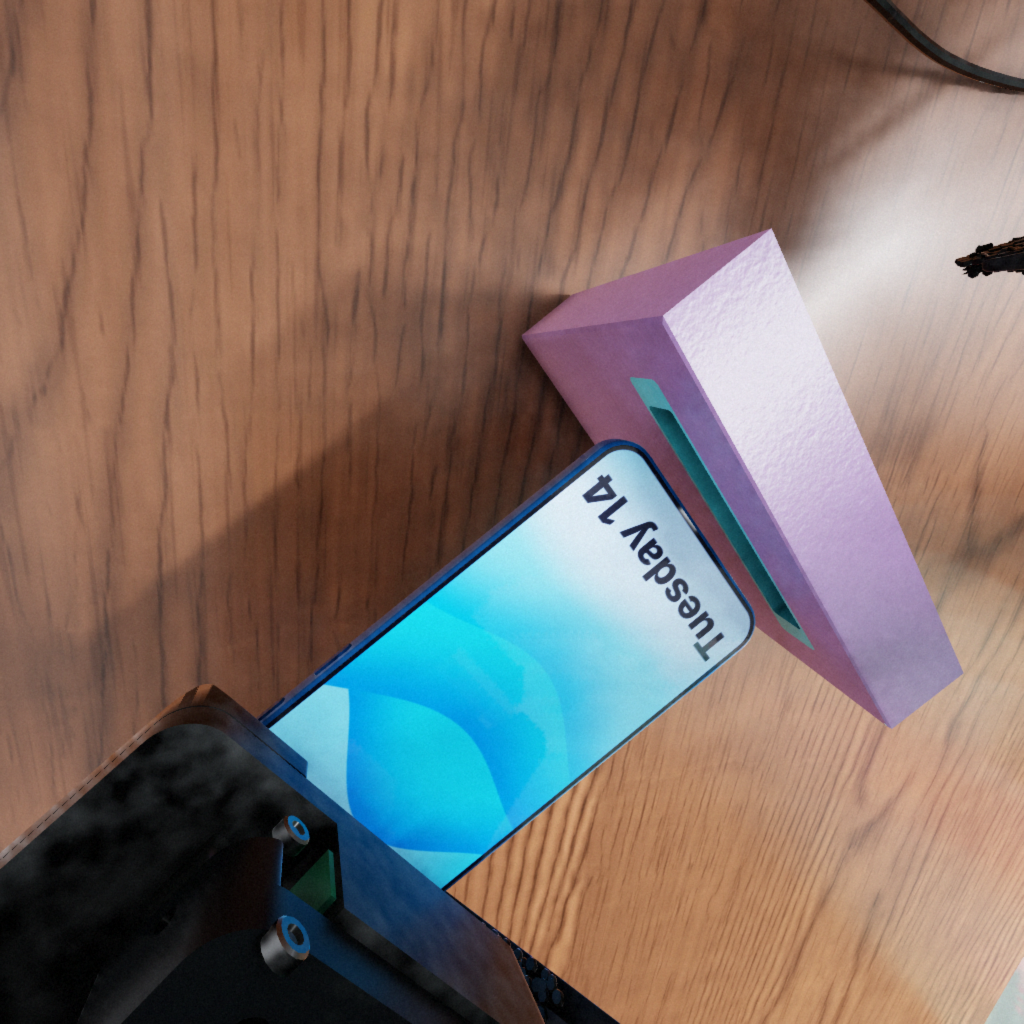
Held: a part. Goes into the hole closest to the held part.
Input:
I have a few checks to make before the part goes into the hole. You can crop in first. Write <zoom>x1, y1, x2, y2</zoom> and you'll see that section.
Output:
<zoom>250, 404, 870, 1024</zoom>
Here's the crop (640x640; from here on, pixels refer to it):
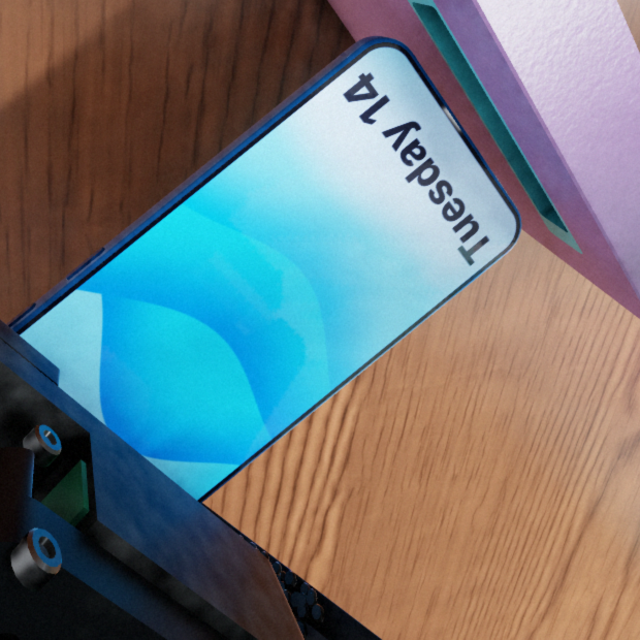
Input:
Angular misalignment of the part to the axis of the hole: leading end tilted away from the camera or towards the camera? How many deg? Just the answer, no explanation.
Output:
2 degrees away
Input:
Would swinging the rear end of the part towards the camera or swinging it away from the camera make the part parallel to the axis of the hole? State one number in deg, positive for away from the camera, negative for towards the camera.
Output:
+2
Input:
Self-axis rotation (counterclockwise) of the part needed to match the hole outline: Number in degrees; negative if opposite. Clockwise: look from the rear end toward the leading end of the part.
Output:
-5
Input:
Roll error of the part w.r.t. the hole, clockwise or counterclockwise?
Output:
Counterclockwise
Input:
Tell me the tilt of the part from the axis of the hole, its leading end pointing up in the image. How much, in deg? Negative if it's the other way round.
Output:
+1
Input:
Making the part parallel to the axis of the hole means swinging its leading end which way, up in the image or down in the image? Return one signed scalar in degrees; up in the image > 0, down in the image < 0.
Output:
-1
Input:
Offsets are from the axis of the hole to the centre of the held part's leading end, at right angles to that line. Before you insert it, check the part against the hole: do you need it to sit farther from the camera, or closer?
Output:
Closer
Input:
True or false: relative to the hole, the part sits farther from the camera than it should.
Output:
True
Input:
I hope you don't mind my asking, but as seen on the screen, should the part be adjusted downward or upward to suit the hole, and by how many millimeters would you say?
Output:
Downward, 4 mm
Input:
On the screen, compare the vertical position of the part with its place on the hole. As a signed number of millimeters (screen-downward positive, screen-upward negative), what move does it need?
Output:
+4 mm
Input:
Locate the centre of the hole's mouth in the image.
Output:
[495, 125]
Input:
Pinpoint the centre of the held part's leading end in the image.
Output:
[462, 132]
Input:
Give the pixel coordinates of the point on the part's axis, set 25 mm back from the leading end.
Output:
[391, 189]
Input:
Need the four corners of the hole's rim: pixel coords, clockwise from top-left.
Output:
[410, 1], [434, 6], [569, 234], [541, 214]
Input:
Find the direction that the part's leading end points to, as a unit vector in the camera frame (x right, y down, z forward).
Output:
[0.78, -0.63, 0.01]
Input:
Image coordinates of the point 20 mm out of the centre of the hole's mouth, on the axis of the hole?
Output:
[435, 173]
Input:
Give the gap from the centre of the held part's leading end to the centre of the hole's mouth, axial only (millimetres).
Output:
6
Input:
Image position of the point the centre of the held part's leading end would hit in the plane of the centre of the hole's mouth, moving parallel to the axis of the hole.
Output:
[481, 117]
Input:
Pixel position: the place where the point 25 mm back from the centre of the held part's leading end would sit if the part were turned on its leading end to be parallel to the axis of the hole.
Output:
[390, 189]
